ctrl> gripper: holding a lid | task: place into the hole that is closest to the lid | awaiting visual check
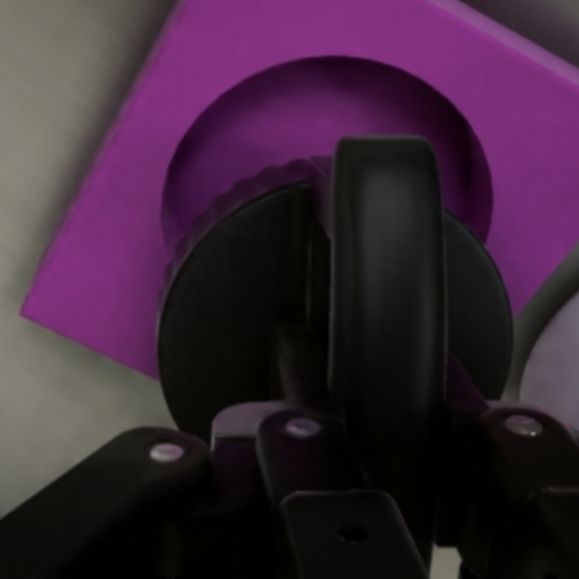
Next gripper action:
Swing the lid's tail end 6 deg to the left and 12 deg away from the viewer, pivoting on its leading end. Move the lid 4.3 mm to the right and 17.9 mm toward the viewer. Then guide it straight in.
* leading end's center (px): (319, 317)
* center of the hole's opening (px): (324, 216)
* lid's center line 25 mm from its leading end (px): (339, 360)
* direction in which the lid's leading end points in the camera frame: [0.01, -0.24, 0.97]
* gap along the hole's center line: 11.6 mm
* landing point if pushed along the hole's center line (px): (315, 290)
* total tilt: 14 deg
